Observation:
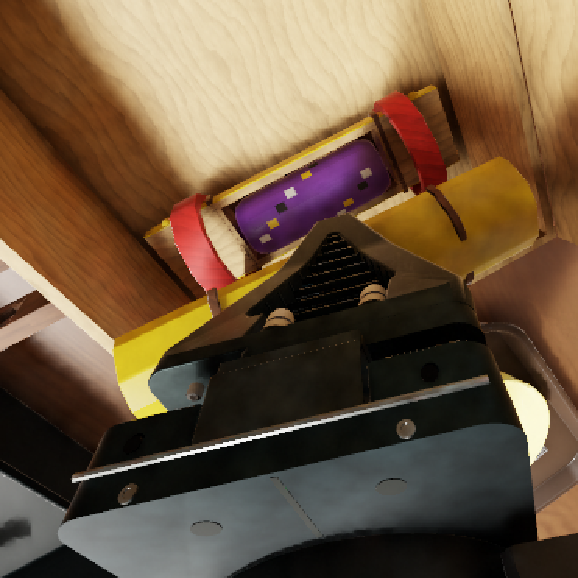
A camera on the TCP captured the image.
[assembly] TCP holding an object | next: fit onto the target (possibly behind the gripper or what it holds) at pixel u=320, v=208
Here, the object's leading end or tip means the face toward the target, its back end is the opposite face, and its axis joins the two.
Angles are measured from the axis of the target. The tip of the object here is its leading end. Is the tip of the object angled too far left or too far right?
Too far left
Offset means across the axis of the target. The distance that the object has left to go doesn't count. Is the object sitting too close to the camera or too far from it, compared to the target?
Too far
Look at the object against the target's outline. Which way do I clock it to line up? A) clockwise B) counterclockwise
B
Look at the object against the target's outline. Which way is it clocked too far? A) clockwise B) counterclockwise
A
